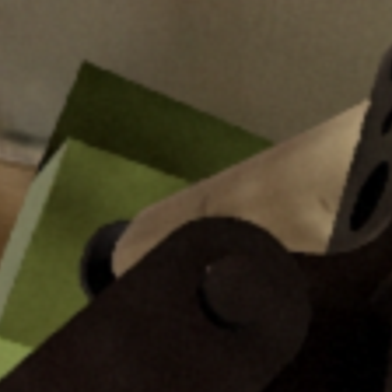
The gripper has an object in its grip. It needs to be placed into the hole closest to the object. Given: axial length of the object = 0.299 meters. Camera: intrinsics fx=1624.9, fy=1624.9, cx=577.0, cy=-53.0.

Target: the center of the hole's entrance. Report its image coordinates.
(142, 273)
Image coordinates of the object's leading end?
(152, 262)
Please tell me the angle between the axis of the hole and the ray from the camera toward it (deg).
19
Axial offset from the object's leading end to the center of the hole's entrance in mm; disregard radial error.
14.8 mm
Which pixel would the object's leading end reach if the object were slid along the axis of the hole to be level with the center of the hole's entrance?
(132, 278)
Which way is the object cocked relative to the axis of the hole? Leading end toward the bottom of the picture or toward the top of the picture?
Up
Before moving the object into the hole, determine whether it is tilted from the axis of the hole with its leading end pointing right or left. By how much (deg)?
0°
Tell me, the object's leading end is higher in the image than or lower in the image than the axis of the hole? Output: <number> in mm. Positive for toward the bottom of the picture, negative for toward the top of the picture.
+1.2
